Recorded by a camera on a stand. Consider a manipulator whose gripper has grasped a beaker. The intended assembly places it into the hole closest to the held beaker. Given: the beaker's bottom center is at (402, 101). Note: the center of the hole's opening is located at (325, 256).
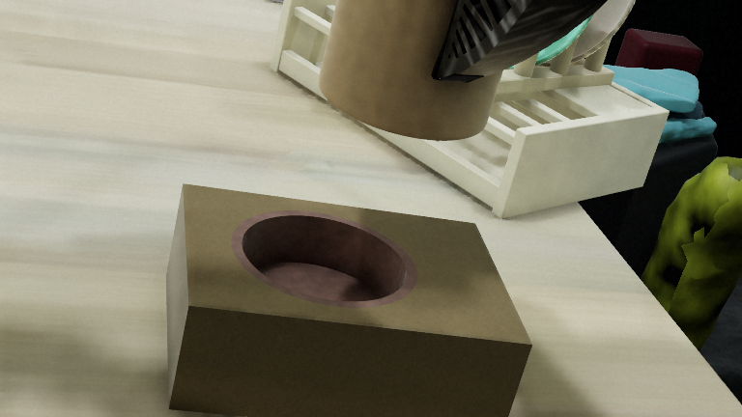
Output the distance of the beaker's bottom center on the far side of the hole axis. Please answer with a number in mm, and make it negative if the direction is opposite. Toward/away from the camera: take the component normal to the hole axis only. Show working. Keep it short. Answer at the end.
Bottom at (402, 101), hole at (325, 256)
Gap along the axis ≈ 61.7 mm
Pushed straight in, it lands at (361, 260)
Its miss has a component of 4.6 px to the far side
Scale that way ≈ 1.32 px/mm
Offset = 4.6 / 1.32 = 3.5 mm
Answer: 3.5

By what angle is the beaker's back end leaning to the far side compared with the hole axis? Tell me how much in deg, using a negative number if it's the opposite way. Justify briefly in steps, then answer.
If it were straight, the beaker would be seen about 70° from end-on
It's seen about 68° from end-on
Its back end leans 70 - 68 = 2° to the near side, so its bottom points to the far side
Answer: -2

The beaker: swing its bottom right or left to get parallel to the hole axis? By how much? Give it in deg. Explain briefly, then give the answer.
Bottom at (402, 101)
30 mm back along its center line: (425, 18)
If it were straight, that would be at (424, 17)
The difference has a component of 1.2 px right
At about 3.1 px/mm, that's 1.2 / 3.1 = 0.4 mm
Its back end leans asin(0.4 / 30) = 1° that way, so its bottom points left
Answer: right, 1°
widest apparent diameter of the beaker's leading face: 174 px
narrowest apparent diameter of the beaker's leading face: 64 px
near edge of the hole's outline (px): (313, 296)
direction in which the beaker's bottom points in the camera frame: [-0.23, 0.86, 0.45]
